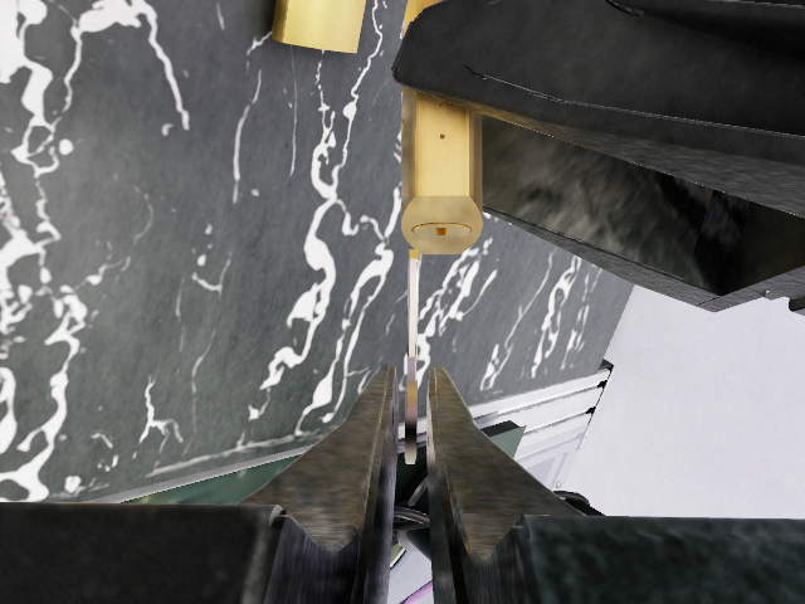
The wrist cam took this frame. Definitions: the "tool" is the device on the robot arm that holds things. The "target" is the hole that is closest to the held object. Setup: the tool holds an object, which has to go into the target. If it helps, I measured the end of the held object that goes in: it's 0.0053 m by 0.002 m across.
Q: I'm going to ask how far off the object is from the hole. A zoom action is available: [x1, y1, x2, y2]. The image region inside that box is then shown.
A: [250, 160, 500, 410]
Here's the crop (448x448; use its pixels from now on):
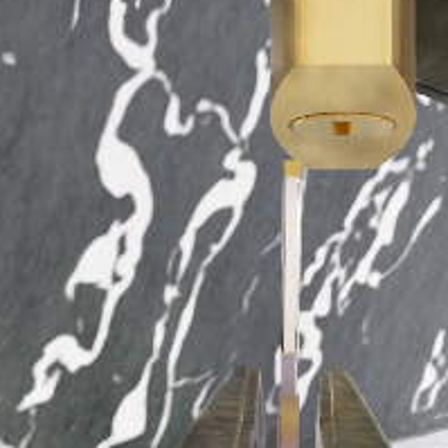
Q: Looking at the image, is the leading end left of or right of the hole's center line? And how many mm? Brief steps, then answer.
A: Leading end at (292, 160), hole at (342, 128)
Gap along the axis ≈ 3.6 mm
Pushed straight in, it lands at (292, 127)
Its miss has a component of 49.7 px left
Scale that way ≈ 9.19 px/mm
Offset = 49.7 / 9.19 = 5.4 mm
=> left, 5.4 mm
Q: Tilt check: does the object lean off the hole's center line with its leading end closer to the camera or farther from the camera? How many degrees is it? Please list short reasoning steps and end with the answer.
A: If it were straight, the object would be seen about 78° from end-on
It's seen about 88° from end-on
Its tail end leans 88 - 78 = 10° farther from the camera, so its leading end points closer to the camera
=> closer, 10°
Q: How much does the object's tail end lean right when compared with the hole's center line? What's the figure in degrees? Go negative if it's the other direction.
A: -1
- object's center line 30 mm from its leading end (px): (288, 435)
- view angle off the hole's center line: 77°
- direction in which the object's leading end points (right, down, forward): [0.01, -1.00, -0.03]
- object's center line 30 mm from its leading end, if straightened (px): (290, 439)
